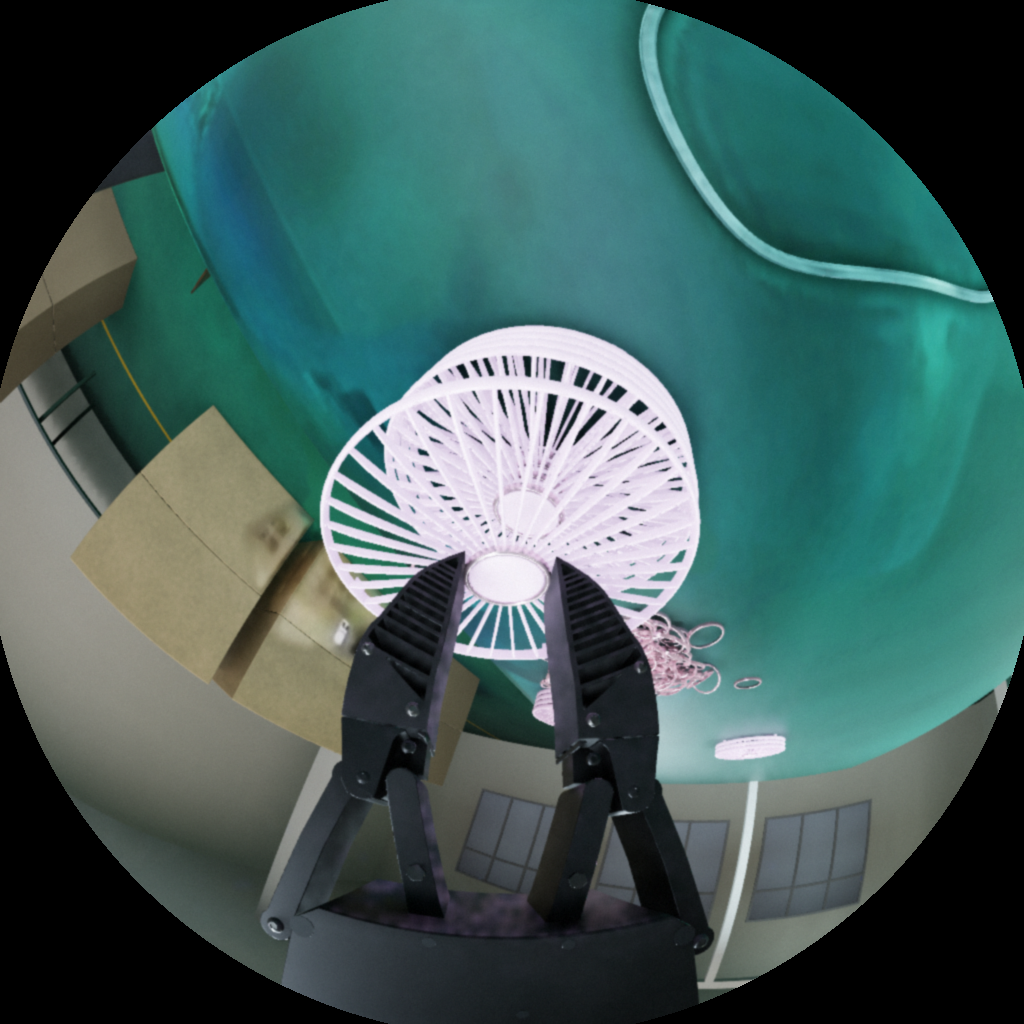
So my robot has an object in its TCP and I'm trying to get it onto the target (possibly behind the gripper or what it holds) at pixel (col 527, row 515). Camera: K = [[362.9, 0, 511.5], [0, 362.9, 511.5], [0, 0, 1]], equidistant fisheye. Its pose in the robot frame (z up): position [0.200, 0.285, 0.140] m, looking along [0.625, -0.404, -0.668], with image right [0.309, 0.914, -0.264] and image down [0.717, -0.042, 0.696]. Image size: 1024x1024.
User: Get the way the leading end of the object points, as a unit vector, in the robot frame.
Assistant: [0.02, -0.25, -0.97]

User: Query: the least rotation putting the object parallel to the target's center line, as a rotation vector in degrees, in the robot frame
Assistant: [15, 1, 0]

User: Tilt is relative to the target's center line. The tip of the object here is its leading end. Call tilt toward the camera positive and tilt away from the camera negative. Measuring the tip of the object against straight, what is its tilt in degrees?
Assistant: -8°

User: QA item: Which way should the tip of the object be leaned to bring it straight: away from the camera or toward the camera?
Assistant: The tip should be leaned 8° toward the camera.

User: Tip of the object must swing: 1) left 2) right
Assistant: 2

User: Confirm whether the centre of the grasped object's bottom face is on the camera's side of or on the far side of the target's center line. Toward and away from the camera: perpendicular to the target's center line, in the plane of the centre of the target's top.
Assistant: Camera's side

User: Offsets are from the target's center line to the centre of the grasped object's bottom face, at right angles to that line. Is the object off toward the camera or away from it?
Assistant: toward

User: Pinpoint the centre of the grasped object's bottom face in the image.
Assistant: [508, 556]

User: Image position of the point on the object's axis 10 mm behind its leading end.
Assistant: [507, 577]

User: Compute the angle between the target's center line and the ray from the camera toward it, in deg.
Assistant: 48°

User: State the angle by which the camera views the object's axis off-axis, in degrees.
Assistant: 48°

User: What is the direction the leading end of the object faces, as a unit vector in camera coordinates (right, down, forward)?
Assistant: [0.03, -0.65, 0.76]

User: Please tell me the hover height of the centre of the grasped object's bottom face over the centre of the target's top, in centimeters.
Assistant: 2.4 cm

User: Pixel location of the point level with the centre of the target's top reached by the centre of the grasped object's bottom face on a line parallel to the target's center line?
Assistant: [523, 511]
